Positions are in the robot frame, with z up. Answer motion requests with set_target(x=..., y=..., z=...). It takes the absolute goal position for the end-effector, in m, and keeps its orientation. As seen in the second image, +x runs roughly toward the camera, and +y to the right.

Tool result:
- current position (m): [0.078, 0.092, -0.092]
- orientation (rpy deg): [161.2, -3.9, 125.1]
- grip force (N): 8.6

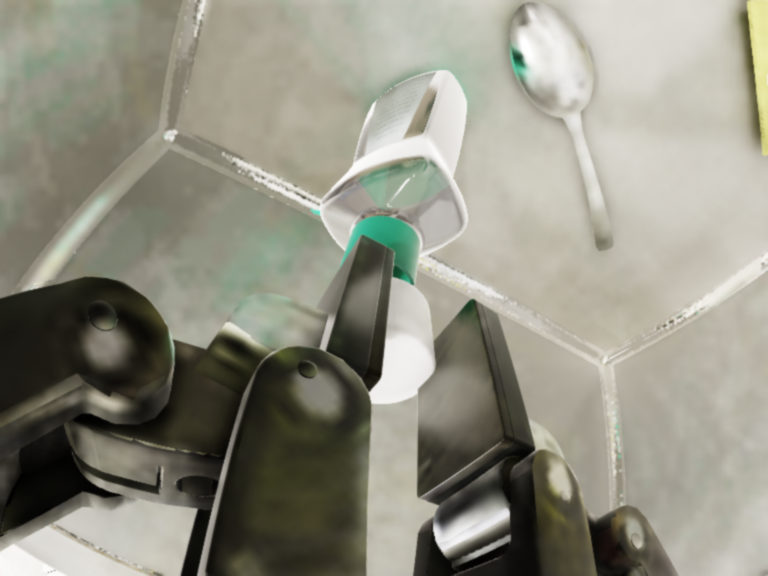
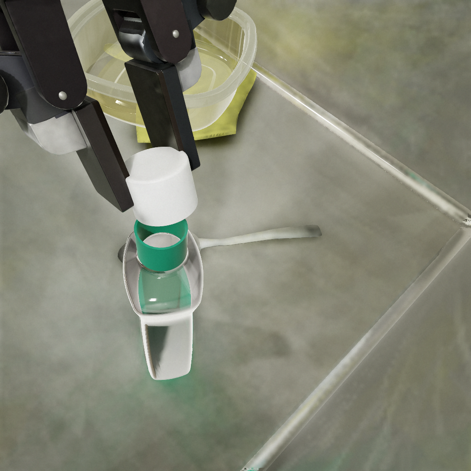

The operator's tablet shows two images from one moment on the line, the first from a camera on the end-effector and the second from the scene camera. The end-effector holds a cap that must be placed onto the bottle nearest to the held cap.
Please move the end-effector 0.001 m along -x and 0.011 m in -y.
set_target(x=0.077, y=0.081, z=-0.092)
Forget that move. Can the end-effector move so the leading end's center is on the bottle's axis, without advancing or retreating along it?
set_target(x=0.081, y=0.090, z=-0.092)
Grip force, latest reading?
8.6 N
